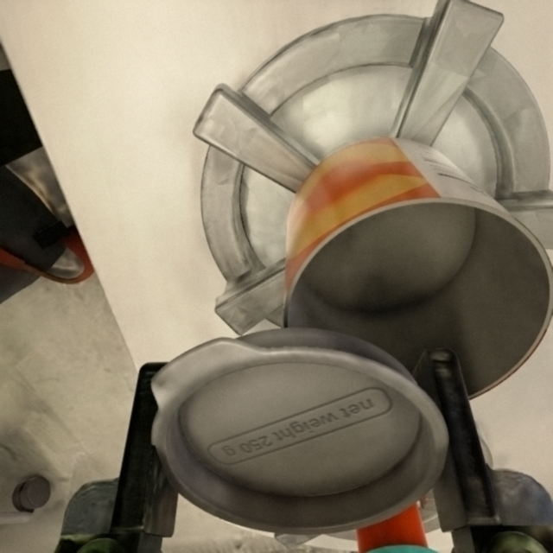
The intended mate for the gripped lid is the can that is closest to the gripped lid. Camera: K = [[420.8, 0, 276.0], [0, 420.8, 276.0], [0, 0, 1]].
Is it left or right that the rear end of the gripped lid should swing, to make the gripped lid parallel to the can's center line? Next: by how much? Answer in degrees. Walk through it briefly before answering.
Leading end at (297, 424)
10 mm back along its center line: (297, 461)
If it were straight, that would be at (297, 460)
The difference has a component of 0.5 px left
At about 4.42 px/mm, that's 0.5 / 4.42 = 0.1 mm
Its rear end leans asin(0.1 / 10) = 1° that way, so its leading end points right
So: Right, 1 degree
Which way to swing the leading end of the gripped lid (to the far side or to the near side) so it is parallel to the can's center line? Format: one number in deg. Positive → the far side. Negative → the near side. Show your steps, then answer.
If it were straight, the gripped lid would be seen about 50° from end-on
It's seen about 52° from end-on
Its rear end leans 52 - 50 = 2° to the far side, so its leading end points to the near side
So: 2
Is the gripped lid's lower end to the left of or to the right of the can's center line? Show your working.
Leading end at (297, 424), can at (414, 322)
Gap along the axis ≈ 14.4 mm
Pushed straight in, it lands at (297, 381)
Its miss has a component of 125.0 px left
Scale that way ≈ 3.9 px/mm
Offset = 125.0 / 3.9 = 32.1 mm
So: Left
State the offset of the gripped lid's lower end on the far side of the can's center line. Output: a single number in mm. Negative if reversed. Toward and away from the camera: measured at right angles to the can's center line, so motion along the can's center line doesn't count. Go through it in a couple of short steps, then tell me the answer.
Leading end at (297, 424), can at (414, 322)
Gap along the axis ≈ 14.4 mm
Pushed straight in, it lands at (297, 381)
Its miss has a component of 41.6 px to the far side
Scale that way ≈ 2.95 px/mm
Offset = 41.6 / 2.95 = 14.1 mm
So: 14.1
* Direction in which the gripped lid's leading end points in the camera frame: [0.04, -0.54, 0.84]
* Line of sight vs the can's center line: 40 degrees
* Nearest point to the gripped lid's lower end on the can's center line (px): (430, 362)
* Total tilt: 2 degrees
